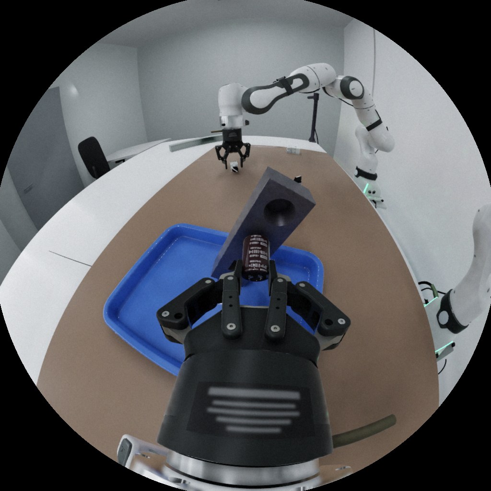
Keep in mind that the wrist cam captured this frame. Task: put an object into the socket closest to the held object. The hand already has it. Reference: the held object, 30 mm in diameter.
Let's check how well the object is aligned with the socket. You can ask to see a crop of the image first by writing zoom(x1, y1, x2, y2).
zoom(200, 200, 310, 310)
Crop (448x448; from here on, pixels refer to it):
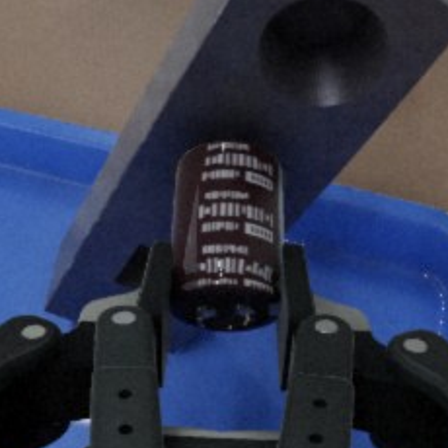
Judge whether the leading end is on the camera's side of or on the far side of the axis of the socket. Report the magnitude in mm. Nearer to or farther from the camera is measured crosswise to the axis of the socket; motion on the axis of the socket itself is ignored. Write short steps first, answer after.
Leading end at [229, 169], socket at [229, 181]
Gap along the axis ≈ 6.4 mm
Pushed straight in, it lands at [230, 154]
Its miss has a component of 26.7 px towards the camera
Scale that way ≈ 2.46 px/mm
Offset = 26.7 / 2.46 = 10.9 mm
Answer: 10.9 mm to the camera's side
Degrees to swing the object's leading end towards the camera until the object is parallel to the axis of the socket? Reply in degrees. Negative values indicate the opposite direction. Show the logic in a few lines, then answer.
Leading end at [229, 169]
30 mm back along its center line: [226, 263]
If it were straight, that would be at [225, 250]
The difference has a component of 15.4 px away from the camera
At about 2.47 px/mm, that's 15.4 / 2.47 = 6.2 mm
Its tail end leans asin(6.2 / 30) = 12° that way, so its leading end points towards the camera
Answer: -12
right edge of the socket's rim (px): [286, 183]
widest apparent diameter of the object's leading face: 104 px
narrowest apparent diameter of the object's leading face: 60 px
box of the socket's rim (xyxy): [172, 137, 286, 220]
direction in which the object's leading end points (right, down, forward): [0.06, -0.83, 0.55]
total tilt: 12 degrees
